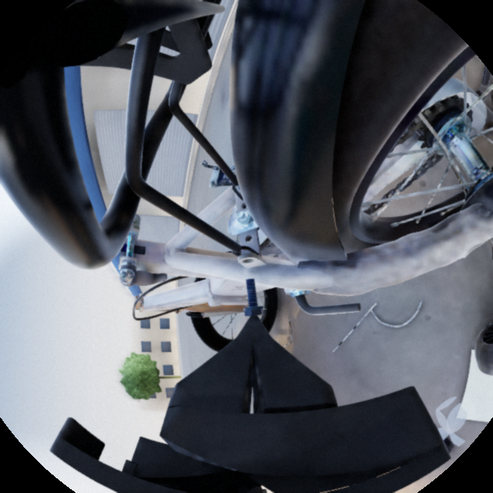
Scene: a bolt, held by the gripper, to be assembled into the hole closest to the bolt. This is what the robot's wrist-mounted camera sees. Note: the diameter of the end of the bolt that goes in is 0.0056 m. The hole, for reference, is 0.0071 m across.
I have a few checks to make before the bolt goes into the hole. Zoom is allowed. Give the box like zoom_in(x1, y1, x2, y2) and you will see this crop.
zoom_in(210, 230, 310, 330)
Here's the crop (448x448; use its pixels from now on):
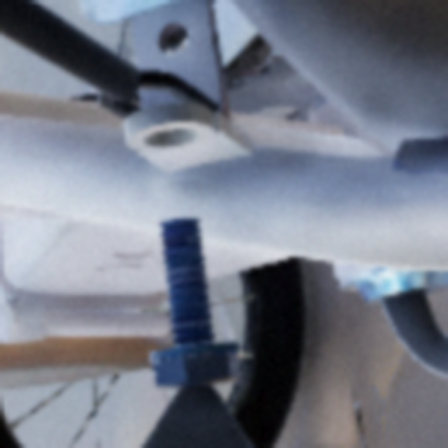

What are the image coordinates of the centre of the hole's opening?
(170, 138)

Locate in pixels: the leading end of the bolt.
(179, 222)

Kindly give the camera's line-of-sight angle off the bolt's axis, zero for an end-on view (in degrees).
77.9°

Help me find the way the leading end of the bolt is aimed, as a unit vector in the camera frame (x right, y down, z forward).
[-0.11, -0.92, 0.36]

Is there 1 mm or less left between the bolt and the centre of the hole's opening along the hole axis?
no

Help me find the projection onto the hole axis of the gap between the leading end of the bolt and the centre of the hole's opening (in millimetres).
11 mm

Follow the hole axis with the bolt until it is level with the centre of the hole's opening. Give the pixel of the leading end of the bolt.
(171, 145)

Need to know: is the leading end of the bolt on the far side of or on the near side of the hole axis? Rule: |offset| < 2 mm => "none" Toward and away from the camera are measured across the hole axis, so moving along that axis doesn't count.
far side

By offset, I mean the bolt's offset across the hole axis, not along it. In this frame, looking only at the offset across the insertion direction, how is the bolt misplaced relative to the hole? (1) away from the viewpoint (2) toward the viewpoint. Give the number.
1

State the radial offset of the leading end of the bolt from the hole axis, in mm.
3 mm
